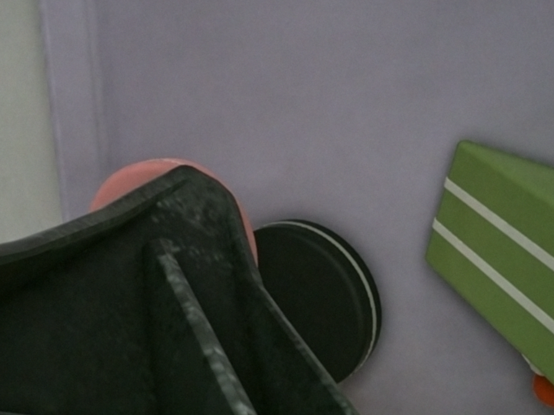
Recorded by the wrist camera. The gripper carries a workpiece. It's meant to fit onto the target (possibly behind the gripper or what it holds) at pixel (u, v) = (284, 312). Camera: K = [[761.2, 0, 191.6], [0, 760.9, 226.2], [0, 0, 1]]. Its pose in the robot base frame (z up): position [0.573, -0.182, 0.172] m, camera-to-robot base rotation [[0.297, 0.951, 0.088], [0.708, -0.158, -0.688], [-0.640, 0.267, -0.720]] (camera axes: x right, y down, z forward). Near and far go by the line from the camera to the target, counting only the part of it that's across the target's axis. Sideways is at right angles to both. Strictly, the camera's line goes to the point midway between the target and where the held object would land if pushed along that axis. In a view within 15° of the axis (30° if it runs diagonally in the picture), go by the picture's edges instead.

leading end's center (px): (181, 251)
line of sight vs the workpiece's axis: 40.4 degrees
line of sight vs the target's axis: 40.7 degrees
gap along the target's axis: 31.8 mm
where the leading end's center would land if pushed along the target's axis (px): (259, 216)
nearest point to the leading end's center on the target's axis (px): (211, 358)
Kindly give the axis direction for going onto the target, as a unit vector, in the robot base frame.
[0.00, 0.00, -1.00]
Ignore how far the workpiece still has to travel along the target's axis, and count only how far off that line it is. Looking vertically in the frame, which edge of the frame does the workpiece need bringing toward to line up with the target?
The bottom edge
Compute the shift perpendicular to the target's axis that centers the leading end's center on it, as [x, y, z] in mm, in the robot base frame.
[27.0, -1.1, 0.0]
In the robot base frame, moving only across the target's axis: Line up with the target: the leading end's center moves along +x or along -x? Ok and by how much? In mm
+x, 27.0 mm
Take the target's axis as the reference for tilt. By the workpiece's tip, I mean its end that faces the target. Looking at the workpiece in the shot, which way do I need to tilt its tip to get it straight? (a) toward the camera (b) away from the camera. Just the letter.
a
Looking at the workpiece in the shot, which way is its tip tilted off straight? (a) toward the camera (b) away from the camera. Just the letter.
b
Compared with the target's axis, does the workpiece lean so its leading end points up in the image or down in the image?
down
